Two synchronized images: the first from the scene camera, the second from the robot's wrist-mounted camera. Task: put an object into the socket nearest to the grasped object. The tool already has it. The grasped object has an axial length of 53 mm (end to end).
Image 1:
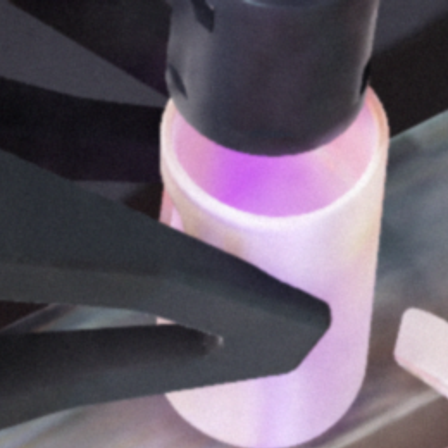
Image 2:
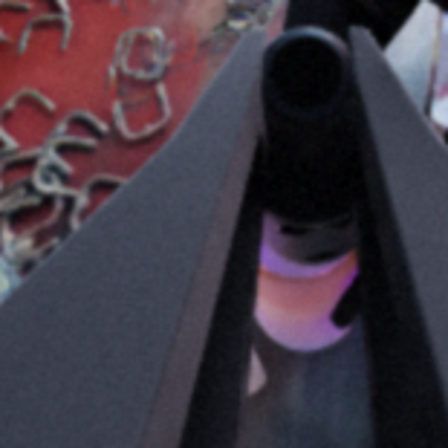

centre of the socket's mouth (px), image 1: (275, 131)
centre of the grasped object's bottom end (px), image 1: (266, 81)
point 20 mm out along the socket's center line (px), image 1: (280, 42)
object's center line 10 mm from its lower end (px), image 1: (272, 34)
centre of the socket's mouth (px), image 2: (299, 197)
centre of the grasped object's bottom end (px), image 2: (311, 185)
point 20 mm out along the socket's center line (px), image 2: (296, 158)
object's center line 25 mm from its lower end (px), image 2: (309, 140)
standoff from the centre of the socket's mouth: 8.4 mm
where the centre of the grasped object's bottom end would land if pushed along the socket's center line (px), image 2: (311, 200)
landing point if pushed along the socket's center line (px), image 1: (264, 118)

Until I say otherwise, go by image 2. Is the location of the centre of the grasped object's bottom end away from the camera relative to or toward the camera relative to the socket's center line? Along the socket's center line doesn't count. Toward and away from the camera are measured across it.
toward

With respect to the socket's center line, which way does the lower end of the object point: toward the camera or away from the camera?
away

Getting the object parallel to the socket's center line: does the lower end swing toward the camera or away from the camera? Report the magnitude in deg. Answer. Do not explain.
4° toward

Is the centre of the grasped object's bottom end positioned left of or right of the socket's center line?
right

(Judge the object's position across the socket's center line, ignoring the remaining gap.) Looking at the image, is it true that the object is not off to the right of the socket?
No
